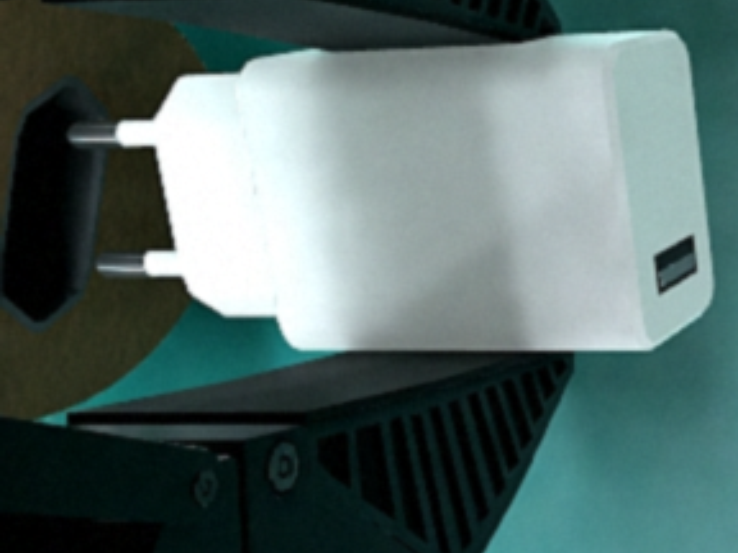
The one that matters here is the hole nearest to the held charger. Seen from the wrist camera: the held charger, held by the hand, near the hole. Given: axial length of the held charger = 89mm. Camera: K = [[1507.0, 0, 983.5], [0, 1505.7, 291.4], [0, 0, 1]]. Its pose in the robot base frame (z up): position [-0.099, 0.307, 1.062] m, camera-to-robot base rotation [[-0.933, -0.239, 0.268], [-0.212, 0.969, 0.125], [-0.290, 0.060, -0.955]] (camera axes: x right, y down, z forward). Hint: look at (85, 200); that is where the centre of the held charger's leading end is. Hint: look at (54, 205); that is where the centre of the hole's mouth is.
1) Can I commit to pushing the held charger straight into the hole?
No. Tilt the held charger's tail end 15 deg toward the bottom of the picture, pivoting on its leading end. Shift the held charger 1.9 mm toward the bottom of the picture and 0.5 mm away from the viewer. Then slide it straight in.
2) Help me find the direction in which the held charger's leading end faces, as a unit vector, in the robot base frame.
[0.97, 0.24, 0.07]
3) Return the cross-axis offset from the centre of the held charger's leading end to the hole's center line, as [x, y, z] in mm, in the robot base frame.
[0.0, 2.0, 0.0]
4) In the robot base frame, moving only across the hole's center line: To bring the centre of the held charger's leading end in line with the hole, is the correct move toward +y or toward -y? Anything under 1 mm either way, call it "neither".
+y
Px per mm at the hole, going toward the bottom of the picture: 7.0
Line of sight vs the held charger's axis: 47 deg
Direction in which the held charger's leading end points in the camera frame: [-0.98, 0.01, 0.22]
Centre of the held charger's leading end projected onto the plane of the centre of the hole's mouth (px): (56, 192)
